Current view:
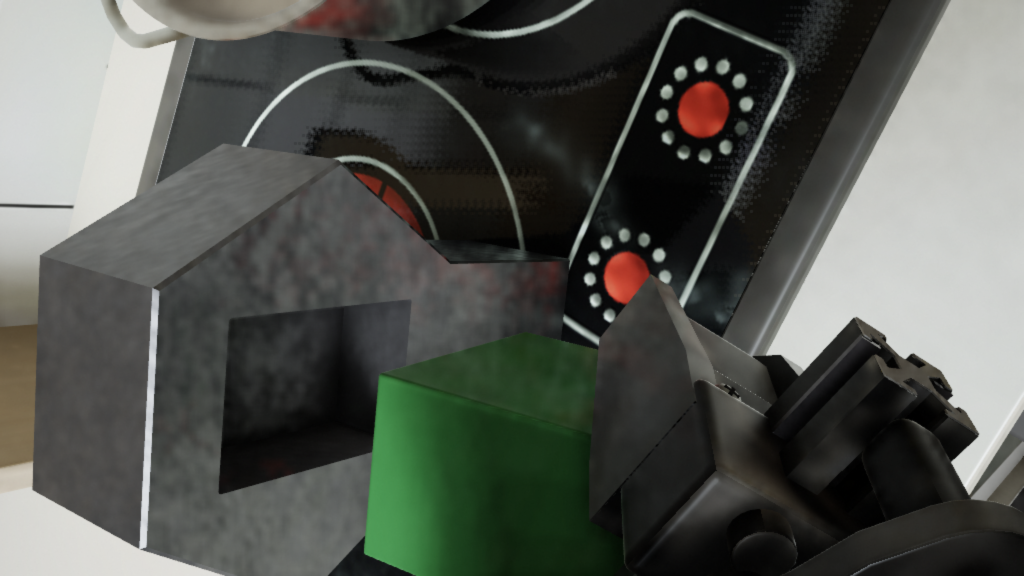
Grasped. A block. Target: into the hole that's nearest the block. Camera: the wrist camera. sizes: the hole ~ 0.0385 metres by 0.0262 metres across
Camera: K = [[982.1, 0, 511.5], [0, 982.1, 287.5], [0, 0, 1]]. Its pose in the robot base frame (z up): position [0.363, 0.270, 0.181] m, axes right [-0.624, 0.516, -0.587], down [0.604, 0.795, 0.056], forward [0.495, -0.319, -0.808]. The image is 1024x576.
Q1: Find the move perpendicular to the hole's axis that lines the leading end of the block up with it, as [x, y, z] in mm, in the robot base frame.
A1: [-1.2, -1.1, 3.9]
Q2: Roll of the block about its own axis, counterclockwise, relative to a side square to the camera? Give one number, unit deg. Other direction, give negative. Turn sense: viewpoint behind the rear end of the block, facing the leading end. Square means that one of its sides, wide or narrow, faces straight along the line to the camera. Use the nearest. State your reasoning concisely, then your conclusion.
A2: Across its leading end, its midline runs from [443, 512] to [459, 349]
Square to the camera, that would run from [424, 516] to [477, 350]
So it's rolled about 23° counterclockwise
Answer: 23
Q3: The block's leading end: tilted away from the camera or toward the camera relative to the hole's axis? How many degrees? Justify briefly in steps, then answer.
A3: If it were straight, the block would be seen about 54° from end-on
It's seen about 59° from end-on
Its rear end leans 59 - 54 = 5° away from the camera, so its leading end points toward the camera
Answer: 5° toward
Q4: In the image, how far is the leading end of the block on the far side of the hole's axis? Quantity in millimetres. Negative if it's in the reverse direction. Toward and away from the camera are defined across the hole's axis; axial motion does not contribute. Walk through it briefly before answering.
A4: Leading end at [451, 432], hole at [323, 388]
Gap along the axis ≈ 23.4 mm
Pushed straight in, it lands at [340, 395]
Its miss has a component of 18.1 px away from the camera
Scale that way ≈ 4.31 px/mm
Offset = 18.1 / 4.31 = 4.2 mm
Answer: 4.2
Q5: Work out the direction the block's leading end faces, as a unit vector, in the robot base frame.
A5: [0.66, -0.75, 0.09]
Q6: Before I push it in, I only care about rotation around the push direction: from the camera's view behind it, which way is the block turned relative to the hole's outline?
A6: Counterclockwise
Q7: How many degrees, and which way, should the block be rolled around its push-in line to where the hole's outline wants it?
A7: 2° clockwise.
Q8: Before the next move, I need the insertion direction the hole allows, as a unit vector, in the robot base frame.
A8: [0.68, -0.73, 0.00]
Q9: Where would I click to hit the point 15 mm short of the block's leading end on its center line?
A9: [538, 460]
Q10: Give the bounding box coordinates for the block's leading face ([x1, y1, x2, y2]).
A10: [361, 330, 525, 554]
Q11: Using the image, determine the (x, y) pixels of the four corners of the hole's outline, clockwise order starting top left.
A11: [229, 318], [411, 299], [398, 444], [218, 495]
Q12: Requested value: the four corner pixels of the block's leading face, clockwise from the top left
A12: [377, 372], [525, 330], [508, 478], [361, 554]
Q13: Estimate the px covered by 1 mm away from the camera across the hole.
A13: 4.4
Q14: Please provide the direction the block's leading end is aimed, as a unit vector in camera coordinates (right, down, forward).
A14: [-0.85, -0.19, 0.49]
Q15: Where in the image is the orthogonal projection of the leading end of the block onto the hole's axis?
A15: [435, 425]
